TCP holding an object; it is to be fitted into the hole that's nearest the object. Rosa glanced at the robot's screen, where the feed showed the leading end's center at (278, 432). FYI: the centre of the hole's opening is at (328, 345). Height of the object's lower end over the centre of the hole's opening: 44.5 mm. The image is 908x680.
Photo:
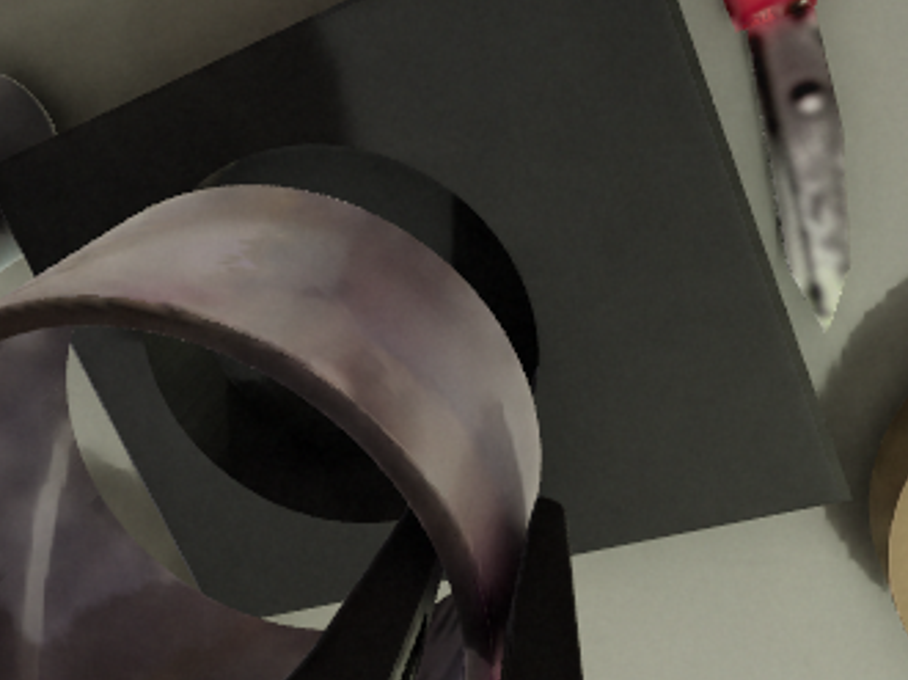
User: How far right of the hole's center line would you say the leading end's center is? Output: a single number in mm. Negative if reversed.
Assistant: 4.8
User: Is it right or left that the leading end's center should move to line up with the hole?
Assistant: Left
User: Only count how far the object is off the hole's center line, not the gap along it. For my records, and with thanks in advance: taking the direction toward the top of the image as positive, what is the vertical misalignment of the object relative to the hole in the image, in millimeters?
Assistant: +5.8 mm
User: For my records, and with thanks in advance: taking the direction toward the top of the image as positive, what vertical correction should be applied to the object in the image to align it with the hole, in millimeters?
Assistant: -5.8 mm
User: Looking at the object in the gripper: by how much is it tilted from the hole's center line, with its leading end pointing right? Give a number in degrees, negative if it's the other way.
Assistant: 1
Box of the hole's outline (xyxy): [141, 145, 537, 523]
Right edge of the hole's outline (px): (538, 371)
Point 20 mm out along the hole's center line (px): (297, 391)
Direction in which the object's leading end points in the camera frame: [0.29, -0.35, 0.89]
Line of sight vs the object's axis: 36°
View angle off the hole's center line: 29°
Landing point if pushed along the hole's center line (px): (352, 321)
